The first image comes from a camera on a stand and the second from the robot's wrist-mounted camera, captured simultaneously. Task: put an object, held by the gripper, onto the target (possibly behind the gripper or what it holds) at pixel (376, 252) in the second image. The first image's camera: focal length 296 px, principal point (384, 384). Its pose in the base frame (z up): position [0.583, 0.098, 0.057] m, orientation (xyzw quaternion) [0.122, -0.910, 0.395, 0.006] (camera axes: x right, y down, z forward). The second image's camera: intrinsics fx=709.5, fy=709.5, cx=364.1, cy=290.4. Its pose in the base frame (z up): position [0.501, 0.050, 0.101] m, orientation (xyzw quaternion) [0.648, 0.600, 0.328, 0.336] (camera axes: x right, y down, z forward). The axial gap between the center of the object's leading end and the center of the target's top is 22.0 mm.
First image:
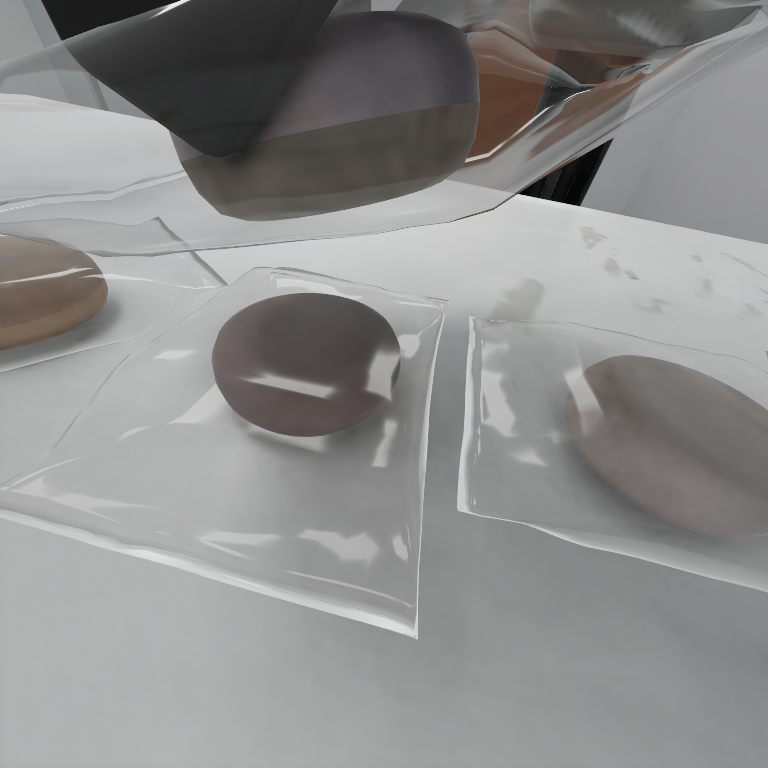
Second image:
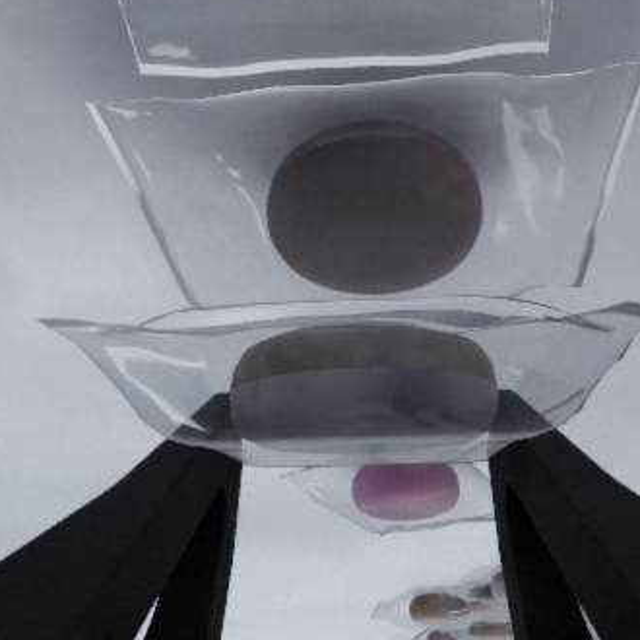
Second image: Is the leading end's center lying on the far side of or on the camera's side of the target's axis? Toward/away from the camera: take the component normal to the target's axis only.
camera's side
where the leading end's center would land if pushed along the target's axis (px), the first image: (341, 321)
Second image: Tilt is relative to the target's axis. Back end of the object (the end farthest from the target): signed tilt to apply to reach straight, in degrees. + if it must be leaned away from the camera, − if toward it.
-16°
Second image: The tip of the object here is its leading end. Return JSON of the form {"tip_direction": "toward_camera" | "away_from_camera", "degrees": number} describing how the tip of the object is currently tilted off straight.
{"tip_direction": "toward_camera", "degrees": 16}
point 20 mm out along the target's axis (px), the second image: (380, 346)
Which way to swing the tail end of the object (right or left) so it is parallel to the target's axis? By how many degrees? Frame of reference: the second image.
0°
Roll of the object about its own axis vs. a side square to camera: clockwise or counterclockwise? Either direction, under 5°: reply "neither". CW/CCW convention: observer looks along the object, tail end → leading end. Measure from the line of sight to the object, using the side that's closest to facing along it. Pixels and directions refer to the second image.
neither
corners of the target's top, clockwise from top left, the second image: (218, 166), (521, 147), (493, 316), (272, 327)
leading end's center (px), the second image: (361, 339)
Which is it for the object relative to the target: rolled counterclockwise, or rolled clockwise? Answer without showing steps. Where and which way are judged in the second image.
clockwise
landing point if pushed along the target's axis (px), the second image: (359, 233)
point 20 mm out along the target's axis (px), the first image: (303, 218)
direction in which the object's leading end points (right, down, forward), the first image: [0.15, 0.76, 0.63]
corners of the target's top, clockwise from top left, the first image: (106, 364), (259, 260), (435, 296), (406, 438)
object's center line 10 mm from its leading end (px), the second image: (363, 401)
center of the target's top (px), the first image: (310, 322)
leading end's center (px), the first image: (342, 207)
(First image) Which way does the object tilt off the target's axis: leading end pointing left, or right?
right
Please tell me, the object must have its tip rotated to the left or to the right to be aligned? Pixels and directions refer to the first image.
To the left.
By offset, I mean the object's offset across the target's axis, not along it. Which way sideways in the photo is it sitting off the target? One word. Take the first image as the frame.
right
